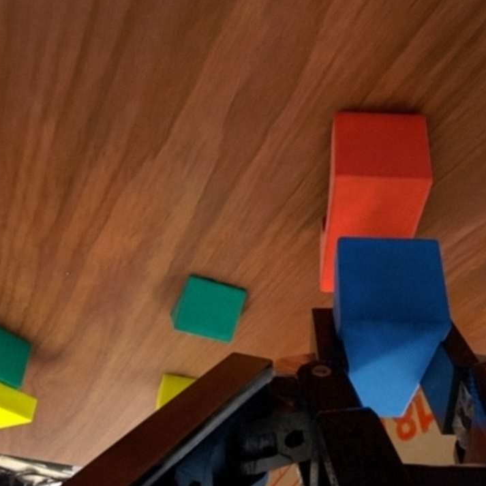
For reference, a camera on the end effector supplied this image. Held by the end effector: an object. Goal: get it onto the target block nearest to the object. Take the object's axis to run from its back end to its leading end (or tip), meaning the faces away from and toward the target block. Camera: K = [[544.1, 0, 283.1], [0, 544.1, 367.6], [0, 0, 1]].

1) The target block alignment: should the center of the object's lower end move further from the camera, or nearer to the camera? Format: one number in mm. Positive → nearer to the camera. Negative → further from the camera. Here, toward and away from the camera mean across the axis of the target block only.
0
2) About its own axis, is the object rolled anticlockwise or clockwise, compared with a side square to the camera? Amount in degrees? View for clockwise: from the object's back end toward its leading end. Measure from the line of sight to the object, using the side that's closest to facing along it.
Clockwise, 11.8°
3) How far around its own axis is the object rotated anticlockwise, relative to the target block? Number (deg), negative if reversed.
-0.4
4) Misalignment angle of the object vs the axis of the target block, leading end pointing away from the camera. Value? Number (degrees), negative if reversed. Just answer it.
1.2
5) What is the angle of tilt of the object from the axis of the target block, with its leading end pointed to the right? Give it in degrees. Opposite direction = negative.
-1.5
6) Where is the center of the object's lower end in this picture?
(370, 298)
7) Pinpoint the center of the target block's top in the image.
(368, 244)
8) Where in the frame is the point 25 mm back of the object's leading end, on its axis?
(375, 365)
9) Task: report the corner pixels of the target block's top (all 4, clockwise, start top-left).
(334, 176), (434, 180), (394, 295), (319, 292)
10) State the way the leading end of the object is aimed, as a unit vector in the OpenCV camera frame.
[0.01, -0.88, 0.47]
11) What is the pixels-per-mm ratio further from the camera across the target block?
1.9
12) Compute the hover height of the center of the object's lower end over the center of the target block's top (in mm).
22 mm
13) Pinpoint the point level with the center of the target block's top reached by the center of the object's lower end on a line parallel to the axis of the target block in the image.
(368, 244)
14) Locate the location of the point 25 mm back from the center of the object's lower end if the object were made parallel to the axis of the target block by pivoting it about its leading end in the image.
(373, 366)
